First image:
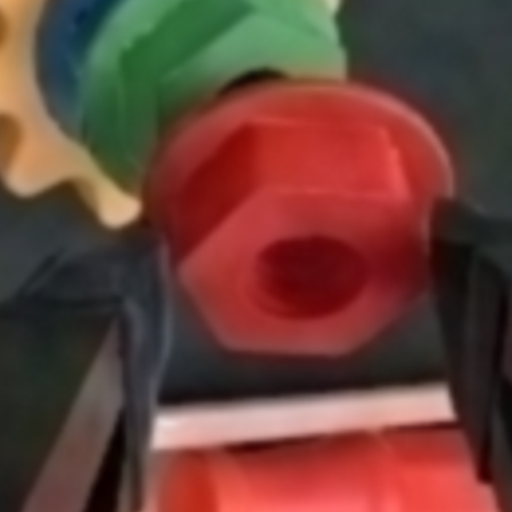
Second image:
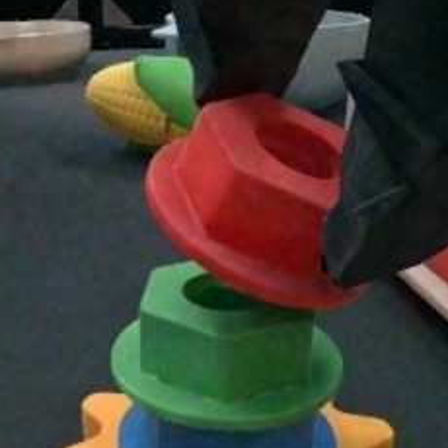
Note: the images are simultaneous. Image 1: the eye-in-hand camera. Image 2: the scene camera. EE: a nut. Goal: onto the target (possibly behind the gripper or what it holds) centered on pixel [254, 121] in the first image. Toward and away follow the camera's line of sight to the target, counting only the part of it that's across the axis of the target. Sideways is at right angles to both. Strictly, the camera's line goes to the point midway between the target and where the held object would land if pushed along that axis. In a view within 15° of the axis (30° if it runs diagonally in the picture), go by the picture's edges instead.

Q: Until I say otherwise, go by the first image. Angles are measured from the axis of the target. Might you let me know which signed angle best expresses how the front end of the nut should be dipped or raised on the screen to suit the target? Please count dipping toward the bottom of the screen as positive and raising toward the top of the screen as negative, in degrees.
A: +26°
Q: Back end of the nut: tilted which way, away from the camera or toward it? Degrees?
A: Toward the camera, 5°
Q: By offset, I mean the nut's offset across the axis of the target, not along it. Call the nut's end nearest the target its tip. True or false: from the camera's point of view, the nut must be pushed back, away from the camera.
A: False
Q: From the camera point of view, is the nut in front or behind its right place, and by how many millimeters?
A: Behind, 3.9 mm
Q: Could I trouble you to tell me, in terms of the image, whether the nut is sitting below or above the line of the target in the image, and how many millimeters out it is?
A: Below, 2.9 mm
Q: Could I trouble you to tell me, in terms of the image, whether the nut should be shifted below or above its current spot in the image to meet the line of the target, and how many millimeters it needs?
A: Above, 2.9 mm
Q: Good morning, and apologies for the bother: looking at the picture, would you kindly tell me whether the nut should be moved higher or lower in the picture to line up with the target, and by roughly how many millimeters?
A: Higher, by 2.9 mm
